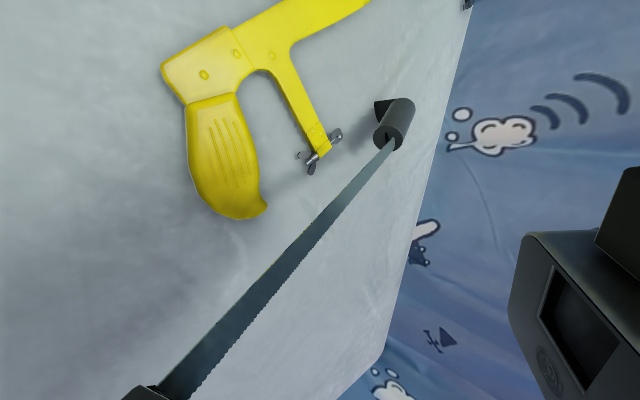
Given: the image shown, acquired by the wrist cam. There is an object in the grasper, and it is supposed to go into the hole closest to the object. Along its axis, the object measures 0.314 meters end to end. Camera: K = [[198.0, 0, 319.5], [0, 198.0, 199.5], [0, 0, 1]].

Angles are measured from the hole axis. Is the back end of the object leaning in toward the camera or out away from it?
toward
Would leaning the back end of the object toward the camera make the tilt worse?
Yes
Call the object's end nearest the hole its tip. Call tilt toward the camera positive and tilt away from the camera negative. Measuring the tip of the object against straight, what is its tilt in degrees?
-12°
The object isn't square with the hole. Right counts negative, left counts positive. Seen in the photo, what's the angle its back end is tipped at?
7°
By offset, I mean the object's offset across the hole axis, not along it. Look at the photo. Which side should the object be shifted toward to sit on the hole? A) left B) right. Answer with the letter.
A
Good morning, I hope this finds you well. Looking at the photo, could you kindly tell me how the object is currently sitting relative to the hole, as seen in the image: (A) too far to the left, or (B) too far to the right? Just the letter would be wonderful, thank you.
B
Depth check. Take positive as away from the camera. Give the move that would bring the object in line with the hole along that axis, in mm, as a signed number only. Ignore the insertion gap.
+4
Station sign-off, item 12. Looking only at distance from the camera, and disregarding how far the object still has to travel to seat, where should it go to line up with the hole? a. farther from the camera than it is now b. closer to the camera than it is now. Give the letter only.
a
